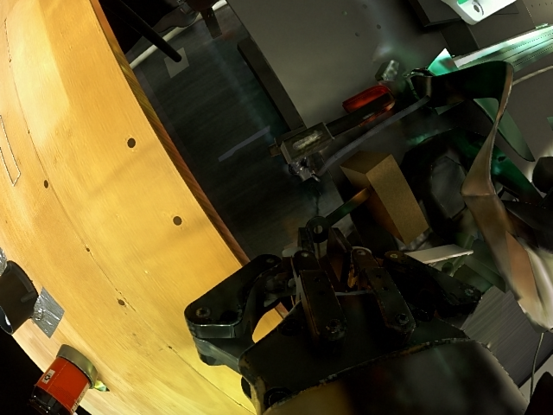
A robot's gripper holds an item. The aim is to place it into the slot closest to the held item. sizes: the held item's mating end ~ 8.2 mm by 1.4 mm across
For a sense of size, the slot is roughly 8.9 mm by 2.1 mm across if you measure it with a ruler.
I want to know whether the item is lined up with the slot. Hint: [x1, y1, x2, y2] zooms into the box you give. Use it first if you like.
[320, 140, 420, 240]
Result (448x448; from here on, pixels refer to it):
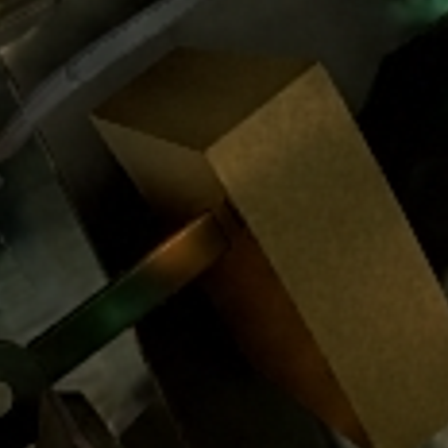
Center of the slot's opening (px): (234,215)
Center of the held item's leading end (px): (222,227)
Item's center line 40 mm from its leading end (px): (22,381)
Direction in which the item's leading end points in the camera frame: [0.79, -0.60, -0.14]
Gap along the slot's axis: 1.9 mm
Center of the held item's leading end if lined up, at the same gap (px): (225,222)
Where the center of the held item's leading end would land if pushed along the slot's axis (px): (231,220)
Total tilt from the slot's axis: 1°
